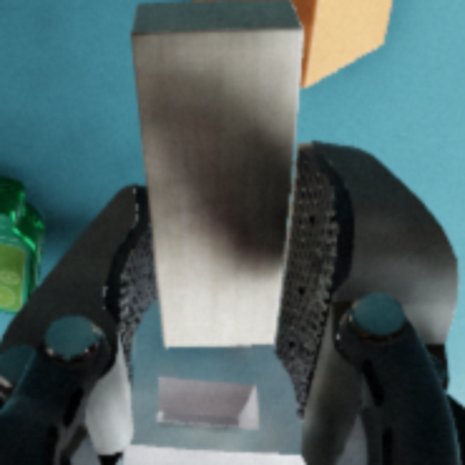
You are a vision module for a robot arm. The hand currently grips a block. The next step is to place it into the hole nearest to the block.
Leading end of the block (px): (218, 325)
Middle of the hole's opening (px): (208, 403)
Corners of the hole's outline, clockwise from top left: (159, 376), (256, 384), (258, 429), (156, 421)
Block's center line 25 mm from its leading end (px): (218, 264)
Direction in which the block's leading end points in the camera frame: [0.05, 0.75, 0.66]
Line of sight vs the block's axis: 37°
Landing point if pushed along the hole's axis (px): (201, 371)
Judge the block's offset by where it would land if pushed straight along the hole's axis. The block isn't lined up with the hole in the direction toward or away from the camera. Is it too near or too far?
Too far
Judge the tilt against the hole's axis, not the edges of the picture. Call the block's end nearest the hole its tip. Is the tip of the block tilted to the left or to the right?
The tip is tilted to the right.
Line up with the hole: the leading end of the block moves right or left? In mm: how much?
5.7 mm right
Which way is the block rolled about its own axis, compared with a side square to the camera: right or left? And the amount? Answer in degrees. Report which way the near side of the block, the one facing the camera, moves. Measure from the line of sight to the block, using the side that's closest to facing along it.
2° right
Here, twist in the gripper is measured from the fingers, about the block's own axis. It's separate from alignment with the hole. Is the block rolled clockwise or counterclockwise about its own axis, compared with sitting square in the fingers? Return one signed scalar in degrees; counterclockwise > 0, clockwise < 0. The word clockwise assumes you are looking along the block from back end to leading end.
2
